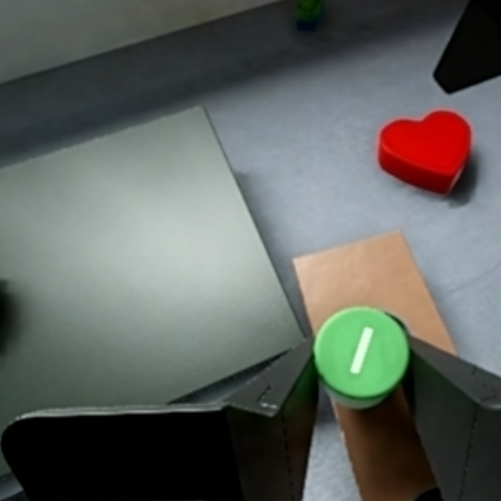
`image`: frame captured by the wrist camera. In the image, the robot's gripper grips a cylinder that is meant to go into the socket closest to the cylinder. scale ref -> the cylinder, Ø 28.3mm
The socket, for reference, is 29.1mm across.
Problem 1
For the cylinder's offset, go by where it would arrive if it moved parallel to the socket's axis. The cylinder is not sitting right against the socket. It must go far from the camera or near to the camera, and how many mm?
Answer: Far from the camera, by 15.9 mm.

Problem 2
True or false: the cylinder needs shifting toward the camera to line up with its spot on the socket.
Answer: False

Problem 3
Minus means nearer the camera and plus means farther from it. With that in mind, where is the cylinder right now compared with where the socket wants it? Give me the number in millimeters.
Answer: -15.9 mm

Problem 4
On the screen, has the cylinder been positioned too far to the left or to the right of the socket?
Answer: It has been positioned too far to the left.

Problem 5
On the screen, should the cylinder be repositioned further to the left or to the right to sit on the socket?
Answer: It should be repositioned further to the right.
